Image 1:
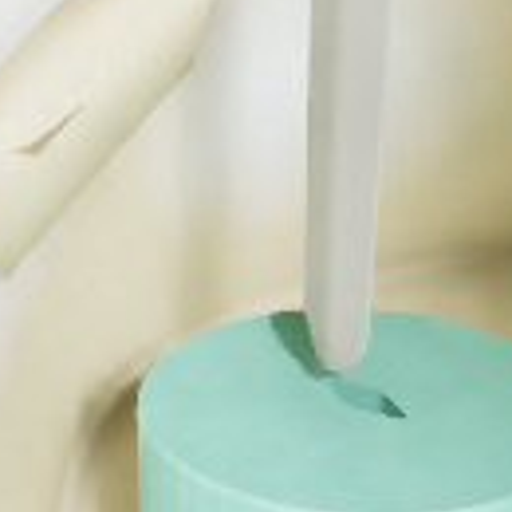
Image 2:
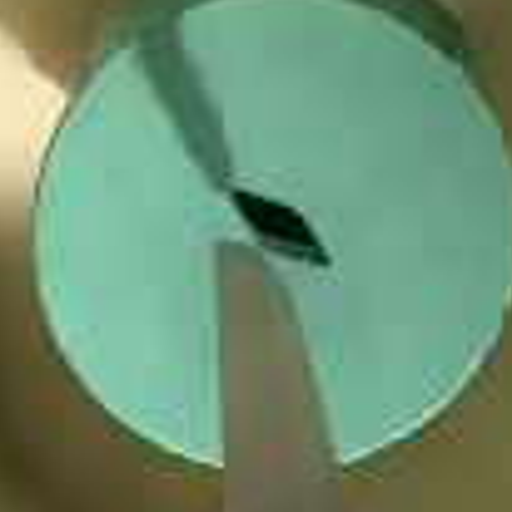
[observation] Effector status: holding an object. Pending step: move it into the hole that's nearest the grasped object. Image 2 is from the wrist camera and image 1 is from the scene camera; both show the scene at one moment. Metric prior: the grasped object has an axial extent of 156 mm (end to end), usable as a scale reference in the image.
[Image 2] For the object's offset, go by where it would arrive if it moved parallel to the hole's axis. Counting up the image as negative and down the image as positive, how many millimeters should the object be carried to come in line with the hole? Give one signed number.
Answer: -2.0 mm
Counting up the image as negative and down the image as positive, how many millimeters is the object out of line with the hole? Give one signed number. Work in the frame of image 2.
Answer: +2.0 mm
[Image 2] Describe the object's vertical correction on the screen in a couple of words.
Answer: Move it up
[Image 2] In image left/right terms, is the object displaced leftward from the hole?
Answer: Yes
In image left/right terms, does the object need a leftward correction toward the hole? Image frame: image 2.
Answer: No
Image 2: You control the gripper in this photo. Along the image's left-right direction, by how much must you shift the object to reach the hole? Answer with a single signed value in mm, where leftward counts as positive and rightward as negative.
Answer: -2.9 mm
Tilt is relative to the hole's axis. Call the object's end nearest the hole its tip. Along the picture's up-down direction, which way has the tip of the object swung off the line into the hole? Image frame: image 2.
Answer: Upward
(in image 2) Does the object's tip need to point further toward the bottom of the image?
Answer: Yes
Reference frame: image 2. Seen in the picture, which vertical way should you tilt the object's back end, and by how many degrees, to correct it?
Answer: Up, 8°
